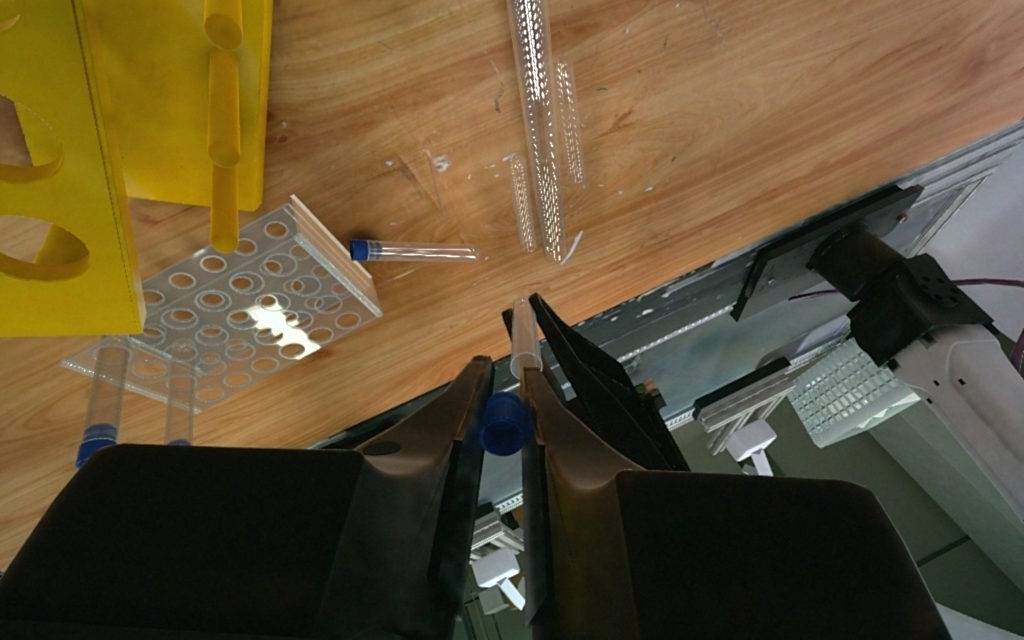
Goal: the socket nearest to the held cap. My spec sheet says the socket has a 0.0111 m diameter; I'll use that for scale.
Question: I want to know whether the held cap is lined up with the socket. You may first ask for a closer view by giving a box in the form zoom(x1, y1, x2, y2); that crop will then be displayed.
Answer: zoom(420, 320, 590, 490)
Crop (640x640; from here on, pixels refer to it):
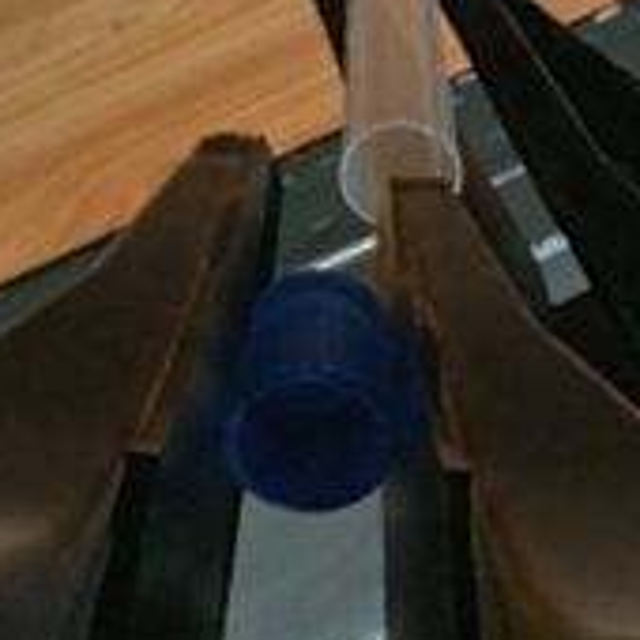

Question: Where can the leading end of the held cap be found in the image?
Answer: (318, 315)

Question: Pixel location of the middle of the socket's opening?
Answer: (400, 175)

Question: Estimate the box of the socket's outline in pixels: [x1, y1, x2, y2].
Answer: [344, 124, 456, 225]

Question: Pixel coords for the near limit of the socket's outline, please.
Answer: (401, 124)

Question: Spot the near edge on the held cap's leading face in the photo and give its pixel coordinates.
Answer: (317, 258)

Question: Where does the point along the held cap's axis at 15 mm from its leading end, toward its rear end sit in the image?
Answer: (310, 430)

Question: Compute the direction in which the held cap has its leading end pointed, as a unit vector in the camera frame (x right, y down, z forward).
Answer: [0.02, -0.39, 0.92]

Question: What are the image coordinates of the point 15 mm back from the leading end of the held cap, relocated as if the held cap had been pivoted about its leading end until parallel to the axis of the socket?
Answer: (312, 423)

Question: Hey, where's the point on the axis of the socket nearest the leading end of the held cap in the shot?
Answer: (407, 341)

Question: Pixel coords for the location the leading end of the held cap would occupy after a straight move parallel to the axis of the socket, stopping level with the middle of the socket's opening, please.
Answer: (326, 153)

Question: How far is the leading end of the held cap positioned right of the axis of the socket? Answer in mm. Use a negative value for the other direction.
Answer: -7.4

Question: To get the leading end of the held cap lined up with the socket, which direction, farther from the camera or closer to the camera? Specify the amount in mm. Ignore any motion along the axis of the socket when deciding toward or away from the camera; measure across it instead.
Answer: farther, 2.5 mm

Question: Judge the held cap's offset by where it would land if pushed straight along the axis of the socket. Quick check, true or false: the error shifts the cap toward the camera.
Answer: True

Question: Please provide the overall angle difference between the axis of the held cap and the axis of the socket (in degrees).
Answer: 2°
